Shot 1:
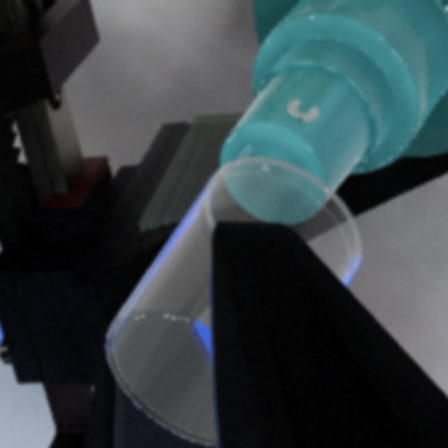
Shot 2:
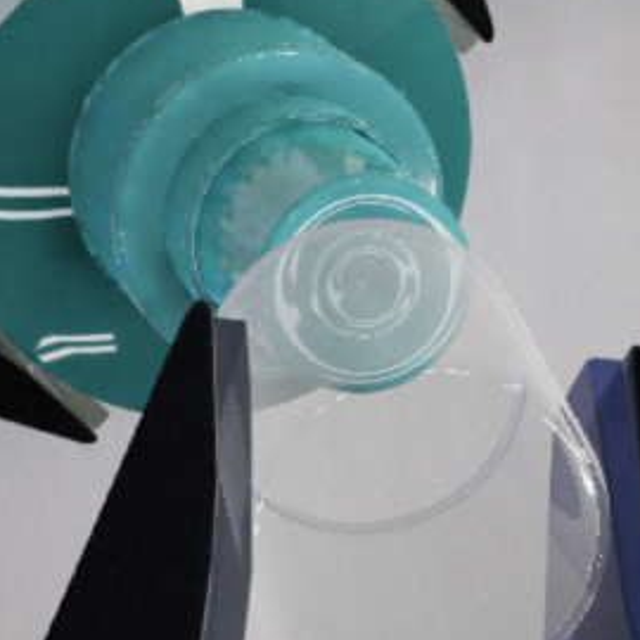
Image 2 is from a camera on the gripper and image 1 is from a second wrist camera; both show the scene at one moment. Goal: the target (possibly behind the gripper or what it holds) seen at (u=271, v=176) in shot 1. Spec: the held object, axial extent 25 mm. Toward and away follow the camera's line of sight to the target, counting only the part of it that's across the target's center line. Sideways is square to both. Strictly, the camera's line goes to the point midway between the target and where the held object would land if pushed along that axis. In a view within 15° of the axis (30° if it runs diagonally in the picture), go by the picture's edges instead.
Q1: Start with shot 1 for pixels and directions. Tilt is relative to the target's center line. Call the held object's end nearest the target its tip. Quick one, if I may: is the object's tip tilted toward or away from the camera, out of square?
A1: Toward
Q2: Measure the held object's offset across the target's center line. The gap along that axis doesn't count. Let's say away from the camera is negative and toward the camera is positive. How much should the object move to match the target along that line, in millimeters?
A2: +1.6 mm
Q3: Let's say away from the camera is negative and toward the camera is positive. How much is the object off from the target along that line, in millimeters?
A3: -1.6 mm
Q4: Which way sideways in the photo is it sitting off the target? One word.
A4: right
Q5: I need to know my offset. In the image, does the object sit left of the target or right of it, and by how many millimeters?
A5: Right of it, 4.6 mm
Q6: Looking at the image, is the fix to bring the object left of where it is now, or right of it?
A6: The fix is to bring it left.
